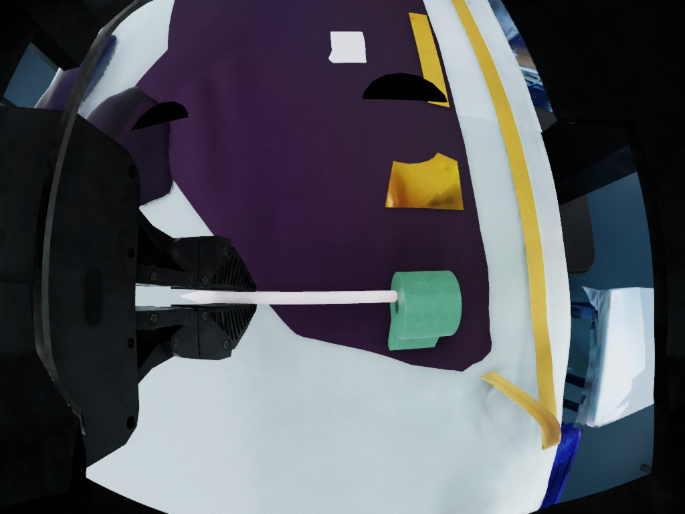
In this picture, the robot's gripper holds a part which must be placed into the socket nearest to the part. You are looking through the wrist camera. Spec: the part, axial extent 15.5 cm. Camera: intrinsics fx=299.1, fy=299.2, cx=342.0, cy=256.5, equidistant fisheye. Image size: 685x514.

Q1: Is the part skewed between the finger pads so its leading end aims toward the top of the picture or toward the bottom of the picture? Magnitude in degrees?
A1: 0°
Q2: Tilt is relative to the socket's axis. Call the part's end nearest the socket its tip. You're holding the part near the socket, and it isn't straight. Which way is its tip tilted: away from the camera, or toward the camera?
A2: away
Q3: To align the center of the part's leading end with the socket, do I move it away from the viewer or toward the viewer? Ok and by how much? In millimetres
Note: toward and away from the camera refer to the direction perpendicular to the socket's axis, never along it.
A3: Can't tell exactly from this view: probably between 3.0 mm toward and 11.0 mm away. A closer look or another angle would help.
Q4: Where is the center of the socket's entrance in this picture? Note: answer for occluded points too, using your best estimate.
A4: [396, 305]
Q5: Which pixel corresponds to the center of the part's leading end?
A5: [395, 296]
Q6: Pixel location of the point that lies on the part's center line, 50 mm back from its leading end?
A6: [328, 297]
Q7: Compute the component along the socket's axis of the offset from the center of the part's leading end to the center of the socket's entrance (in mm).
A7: 1.0 mm
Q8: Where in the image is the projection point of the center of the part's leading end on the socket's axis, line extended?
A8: [395, 305]
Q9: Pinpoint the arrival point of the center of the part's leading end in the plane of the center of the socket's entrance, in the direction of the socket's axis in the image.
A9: [397, 296]
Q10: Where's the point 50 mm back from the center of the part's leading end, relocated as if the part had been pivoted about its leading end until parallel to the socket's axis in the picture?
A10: [327, 297]
